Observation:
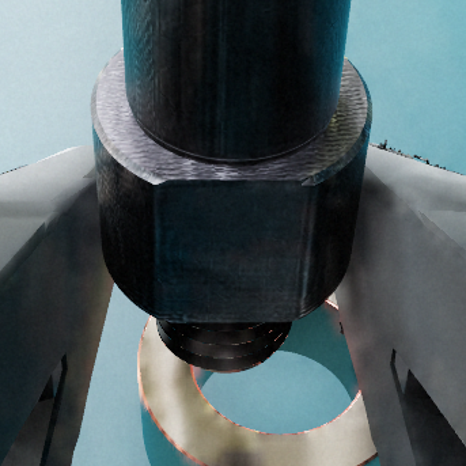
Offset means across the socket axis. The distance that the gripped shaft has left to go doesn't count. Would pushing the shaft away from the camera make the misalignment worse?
Yes
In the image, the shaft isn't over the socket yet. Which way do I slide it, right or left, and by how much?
Right, 5.2 mm
